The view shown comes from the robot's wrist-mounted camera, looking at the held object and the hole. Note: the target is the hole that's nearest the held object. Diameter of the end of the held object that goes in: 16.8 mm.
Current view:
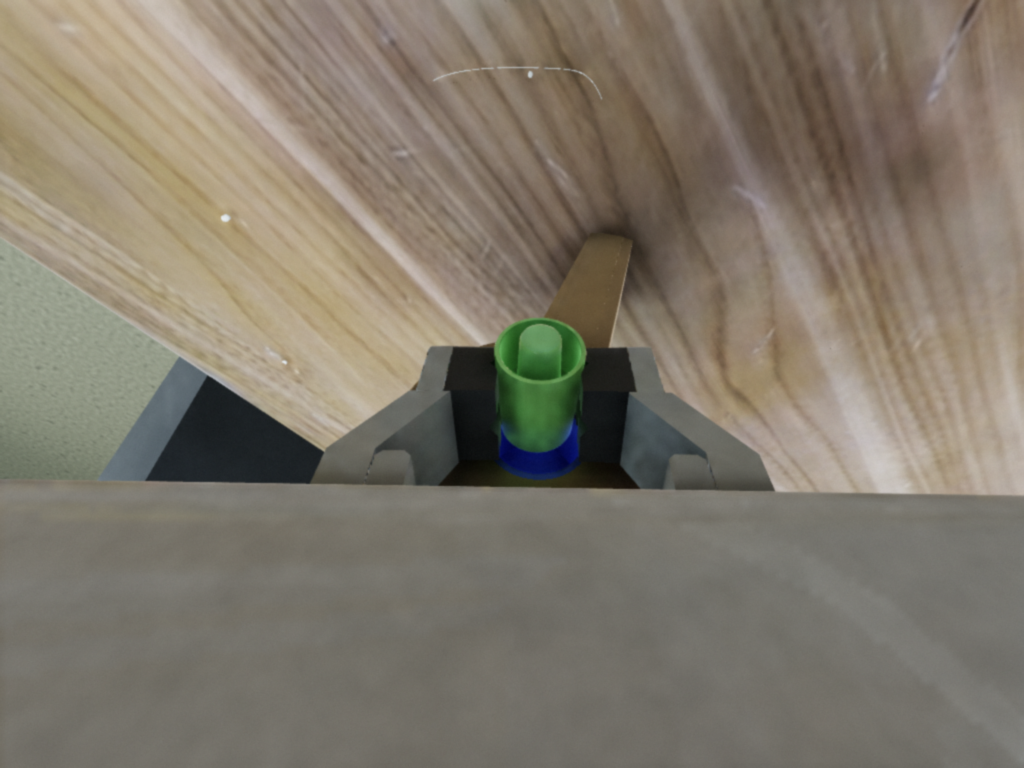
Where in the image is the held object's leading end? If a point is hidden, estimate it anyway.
(536, 423)
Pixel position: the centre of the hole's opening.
(537, 435)
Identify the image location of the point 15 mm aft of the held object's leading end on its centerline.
(538, 379)
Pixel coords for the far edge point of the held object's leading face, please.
(538, 395)
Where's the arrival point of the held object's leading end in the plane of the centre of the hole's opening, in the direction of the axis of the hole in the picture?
(536, 427)
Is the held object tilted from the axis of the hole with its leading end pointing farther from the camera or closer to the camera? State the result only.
farther
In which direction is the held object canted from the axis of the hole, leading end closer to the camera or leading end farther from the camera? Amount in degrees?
5° farther
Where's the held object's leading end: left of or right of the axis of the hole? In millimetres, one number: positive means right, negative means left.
0
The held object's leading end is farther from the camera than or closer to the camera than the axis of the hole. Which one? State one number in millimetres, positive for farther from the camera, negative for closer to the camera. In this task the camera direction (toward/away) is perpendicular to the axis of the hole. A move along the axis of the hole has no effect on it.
2
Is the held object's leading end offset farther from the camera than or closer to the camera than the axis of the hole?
farther
